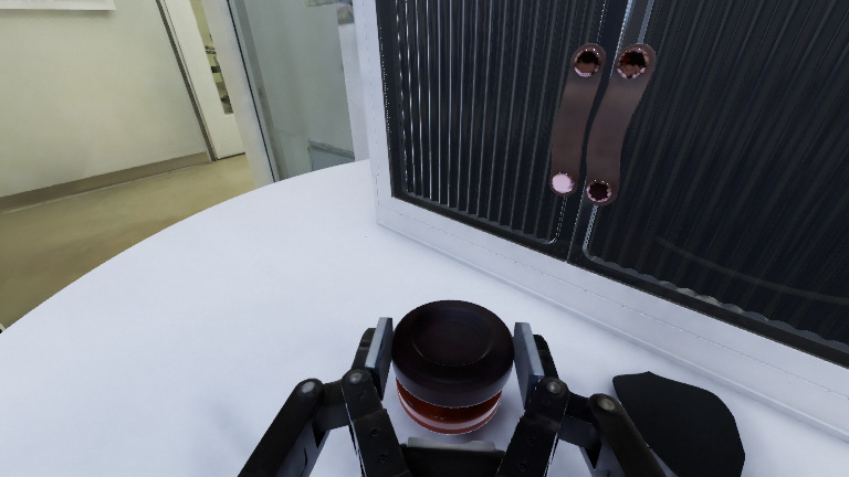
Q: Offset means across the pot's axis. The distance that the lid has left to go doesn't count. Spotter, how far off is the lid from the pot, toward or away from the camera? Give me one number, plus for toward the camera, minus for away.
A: +6.9 mm
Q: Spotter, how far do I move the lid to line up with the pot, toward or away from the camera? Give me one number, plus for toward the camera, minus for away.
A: -6.9 mm
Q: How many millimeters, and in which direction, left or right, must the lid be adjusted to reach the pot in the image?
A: 1.0 mm, left
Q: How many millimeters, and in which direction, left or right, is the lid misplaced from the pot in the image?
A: 1.0 mm, right
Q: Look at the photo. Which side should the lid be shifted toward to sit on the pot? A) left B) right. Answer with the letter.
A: A
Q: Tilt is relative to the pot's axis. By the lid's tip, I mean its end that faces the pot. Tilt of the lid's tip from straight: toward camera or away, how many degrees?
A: Toward, 5°
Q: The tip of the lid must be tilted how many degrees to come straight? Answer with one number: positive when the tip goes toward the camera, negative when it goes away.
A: -5°
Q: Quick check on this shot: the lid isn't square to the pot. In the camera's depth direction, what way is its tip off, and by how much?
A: Toward the camera, 5°
